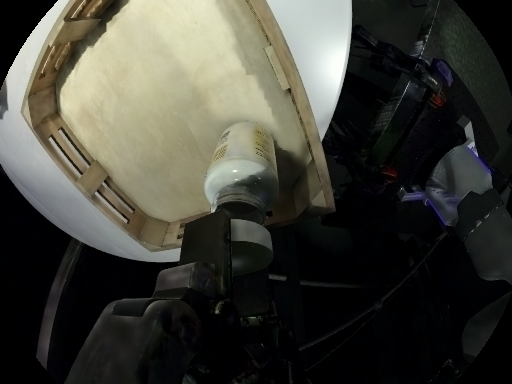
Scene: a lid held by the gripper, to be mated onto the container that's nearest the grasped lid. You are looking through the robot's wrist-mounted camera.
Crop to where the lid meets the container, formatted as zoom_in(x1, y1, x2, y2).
zoom_in(160, 160, 300, 300)
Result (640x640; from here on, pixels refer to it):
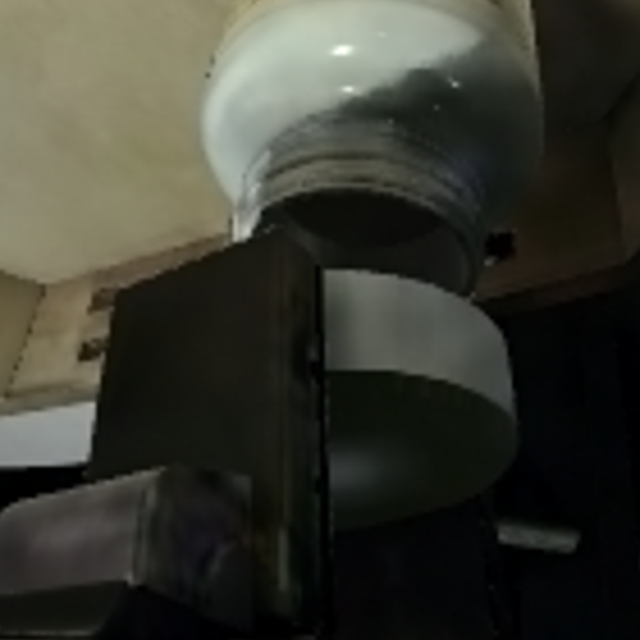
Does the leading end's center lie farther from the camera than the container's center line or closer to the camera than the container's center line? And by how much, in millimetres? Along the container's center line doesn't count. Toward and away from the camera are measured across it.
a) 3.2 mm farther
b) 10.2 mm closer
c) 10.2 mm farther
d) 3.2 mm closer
b
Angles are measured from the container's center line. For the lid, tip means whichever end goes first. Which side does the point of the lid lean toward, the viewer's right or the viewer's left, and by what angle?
The viewer's left, 7°
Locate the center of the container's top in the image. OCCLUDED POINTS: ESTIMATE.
(356, 270)
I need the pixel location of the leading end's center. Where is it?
(334, 377)
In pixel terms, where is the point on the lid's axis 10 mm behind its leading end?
(337, 454)
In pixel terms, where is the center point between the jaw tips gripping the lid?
(321, 368)
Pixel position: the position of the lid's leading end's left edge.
(160, 373)
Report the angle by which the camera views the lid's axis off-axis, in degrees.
58
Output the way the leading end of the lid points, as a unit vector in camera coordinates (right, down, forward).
[-0.11, -0.68, 0.72]
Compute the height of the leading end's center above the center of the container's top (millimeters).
23.8
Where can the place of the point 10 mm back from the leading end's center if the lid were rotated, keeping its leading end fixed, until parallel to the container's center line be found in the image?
(326, 454)
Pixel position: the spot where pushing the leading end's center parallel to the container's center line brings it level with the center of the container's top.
(352, 222)
